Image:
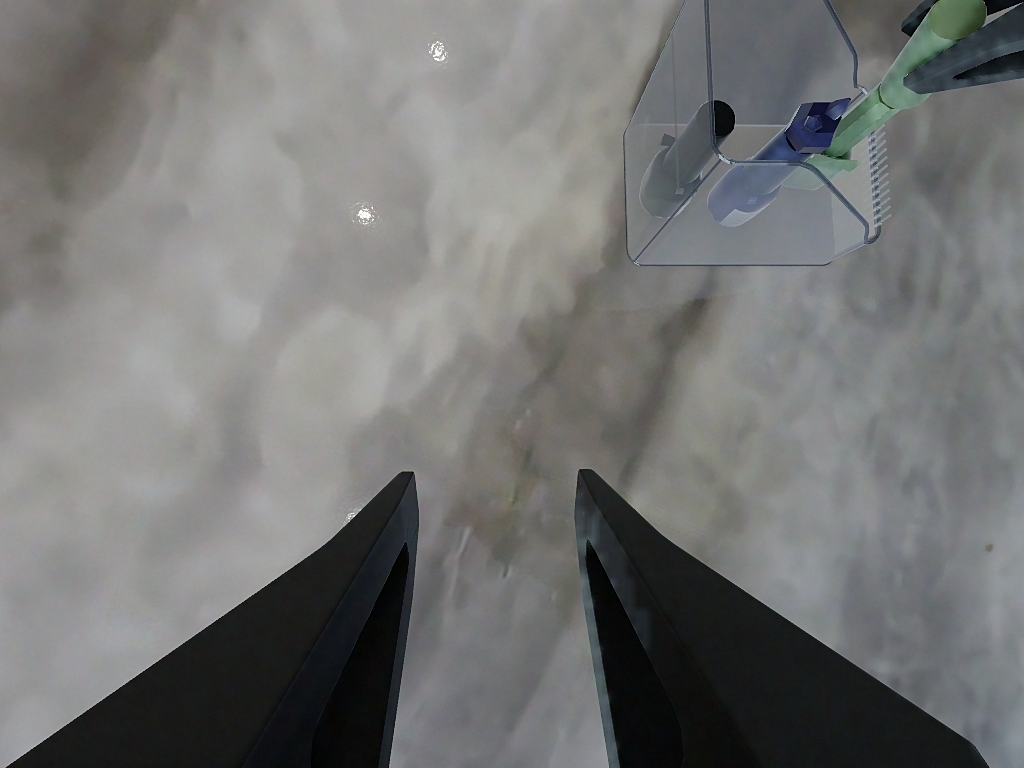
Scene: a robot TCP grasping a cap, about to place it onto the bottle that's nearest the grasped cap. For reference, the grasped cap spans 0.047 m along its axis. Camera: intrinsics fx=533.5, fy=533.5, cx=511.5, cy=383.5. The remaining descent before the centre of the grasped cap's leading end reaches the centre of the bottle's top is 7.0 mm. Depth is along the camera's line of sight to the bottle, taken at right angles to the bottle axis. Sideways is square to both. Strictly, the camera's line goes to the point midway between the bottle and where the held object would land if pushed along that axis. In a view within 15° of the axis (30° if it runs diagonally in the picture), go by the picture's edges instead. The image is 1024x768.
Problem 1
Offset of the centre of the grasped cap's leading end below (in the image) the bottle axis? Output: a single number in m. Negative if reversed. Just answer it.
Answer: 0.0013
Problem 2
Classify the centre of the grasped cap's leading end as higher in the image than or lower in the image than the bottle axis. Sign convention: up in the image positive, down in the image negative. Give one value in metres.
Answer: -0.0013
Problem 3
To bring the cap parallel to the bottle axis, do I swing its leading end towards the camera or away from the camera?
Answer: Towards
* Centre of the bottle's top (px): (893, 93)
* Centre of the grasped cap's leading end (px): (906, 86)
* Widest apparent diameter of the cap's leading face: 56 px
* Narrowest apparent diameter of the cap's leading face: 44 px
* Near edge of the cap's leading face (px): (886, 104)
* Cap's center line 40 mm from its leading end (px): (948, 28)
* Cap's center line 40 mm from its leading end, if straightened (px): (989, 18)
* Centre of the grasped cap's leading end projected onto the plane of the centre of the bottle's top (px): (894, 96)
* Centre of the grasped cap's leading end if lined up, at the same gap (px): (905, 83)
